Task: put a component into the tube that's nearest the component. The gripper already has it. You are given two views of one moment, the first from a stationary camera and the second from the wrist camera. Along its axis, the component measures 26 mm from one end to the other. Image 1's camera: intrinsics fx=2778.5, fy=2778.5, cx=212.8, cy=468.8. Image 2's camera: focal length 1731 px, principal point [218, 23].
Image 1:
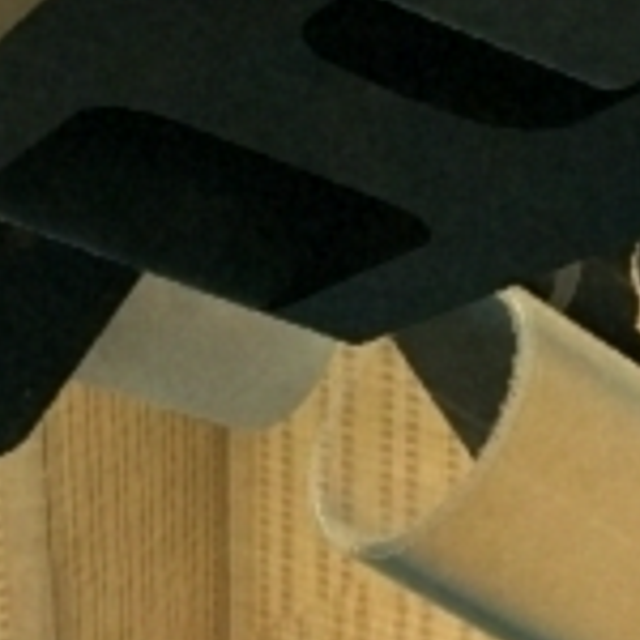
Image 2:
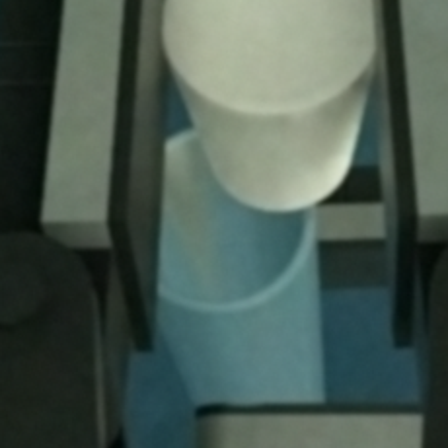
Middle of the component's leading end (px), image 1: [300, 331]
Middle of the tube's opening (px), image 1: [410, 407]
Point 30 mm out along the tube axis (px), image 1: [49, 185]
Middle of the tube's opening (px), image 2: [217, 214]
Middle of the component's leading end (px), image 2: [280, 149]
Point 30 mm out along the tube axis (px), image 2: [196, 121]
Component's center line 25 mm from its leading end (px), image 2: [271, 23]
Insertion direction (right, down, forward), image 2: [0.07, 0.39, 0.92]
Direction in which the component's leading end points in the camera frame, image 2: [0.06, 0.53, 0.84]
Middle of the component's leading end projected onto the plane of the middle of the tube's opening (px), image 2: [281, 164]
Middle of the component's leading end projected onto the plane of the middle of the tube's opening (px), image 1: [356, 366]
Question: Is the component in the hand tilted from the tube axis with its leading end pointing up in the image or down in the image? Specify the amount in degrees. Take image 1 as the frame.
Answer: Up, 7°
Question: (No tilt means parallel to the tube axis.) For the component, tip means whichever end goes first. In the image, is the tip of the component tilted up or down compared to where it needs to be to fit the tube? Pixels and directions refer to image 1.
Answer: up
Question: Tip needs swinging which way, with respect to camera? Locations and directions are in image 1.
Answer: Away from the camera.
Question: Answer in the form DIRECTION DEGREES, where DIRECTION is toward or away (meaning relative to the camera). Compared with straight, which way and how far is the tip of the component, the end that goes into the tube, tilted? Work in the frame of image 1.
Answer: toward 6
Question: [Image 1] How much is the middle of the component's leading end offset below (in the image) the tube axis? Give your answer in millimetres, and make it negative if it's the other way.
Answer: 0
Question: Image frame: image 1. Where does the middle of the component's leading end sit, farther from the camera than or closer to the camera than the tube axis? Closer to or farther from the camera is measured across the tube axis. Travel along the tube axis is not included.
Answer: Farther
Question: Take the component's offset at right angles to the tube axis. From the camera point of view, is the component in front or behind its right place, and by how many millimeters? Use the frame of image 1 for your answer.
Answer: Behind, 9 mm
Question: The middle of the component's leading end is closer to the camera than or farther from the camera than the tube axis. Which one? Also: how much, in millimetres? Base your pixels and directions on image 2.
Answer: Farther, 4 mm
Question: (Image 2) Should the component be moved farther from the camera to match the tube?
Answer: No
